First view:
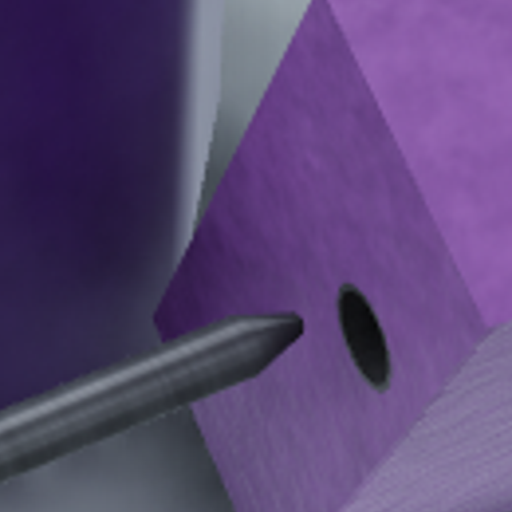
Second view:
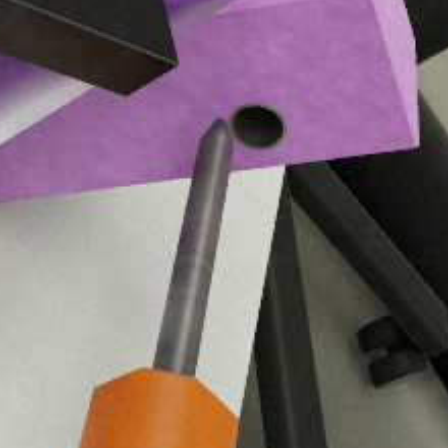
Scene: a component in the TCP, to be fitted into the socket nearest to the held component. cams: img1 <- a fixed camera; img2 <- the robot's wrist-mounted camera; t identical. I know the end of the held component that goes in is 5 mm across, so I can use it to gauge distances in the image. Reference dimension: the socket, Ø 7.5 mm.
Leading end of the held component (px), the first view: (301, 322)
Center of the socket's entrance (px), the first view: (363, 337)
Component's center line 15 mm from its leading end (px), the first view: (127, 394)
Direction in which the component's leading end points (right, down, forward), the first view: [0.91, -0.33, 0.24]
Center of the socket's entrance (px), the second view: (257, 126)
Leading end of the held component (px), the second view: (221, 121)
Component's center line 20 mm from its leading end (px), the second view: (200, 232)
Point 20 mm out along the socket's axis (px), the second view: (242, 229)
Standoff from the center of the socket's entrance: 2.5 mm
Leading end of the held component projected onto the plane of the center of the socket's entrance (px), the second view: (223, 110)
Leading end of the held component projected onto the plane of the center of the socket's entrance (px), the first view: (330, 312)

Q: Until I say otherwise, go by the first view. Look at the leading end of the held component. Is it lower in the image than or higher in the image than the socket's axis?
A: Higher

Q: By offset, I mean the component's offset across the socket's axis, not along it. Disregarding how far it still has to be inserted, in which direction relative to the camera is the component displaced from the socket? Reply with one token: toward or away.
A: away

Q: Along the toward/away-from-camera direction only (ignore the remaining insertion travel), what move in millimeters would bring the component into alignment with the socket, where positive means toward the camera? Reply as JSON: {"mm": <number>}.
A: {"mm": 5.0}

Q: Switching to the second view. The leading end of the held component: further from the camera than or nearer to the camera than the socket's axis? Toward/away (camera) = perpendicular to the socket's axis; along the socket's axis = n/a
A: Nearer

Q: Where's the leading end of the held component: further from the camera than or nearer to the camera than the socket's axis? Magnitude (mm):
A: 1.7 mm nearer

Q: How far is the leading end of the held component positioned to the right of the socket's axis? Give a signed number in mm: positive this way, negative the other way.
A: -5.3

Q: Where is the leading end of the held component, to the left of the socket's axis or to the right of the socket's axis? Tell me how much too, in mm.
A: 5.3 mm left
